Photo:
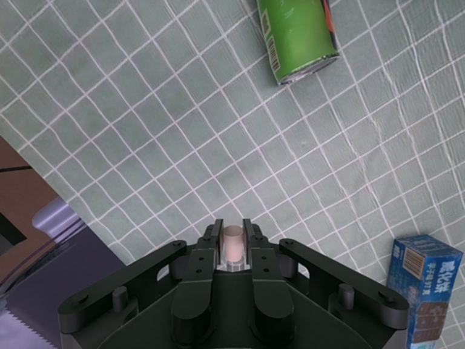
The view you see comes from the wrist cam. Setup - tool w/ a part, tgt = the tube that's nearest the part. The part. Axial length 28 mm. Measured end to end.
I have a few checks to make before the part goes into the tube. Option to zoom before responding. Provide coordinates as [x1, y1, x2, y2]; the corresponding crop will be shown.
[180, 190, 280, 290]
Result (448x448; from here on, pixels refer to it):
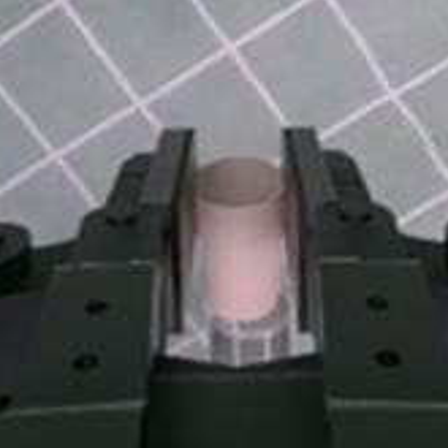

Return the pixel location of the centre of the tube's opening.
(250, 298)

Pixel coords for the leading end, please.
(241, 296)

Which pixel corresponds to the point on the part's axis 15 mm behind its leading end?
(240, 234)

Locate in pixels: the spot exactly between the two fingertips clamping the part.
(239, 187)

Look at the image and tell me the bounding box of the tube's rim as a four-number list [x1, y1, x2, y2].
[210, 270, 290, 329]

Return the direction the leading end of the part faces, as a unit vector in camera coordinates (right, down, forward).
[0.02, 0.97, 0.25]

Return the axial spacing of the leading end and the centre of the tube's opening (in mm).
0.9

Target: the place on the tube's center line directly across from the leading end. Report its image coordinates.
(250, 295)

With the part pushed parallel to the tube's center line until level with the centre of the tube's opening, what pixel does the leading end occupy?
(241, 299)
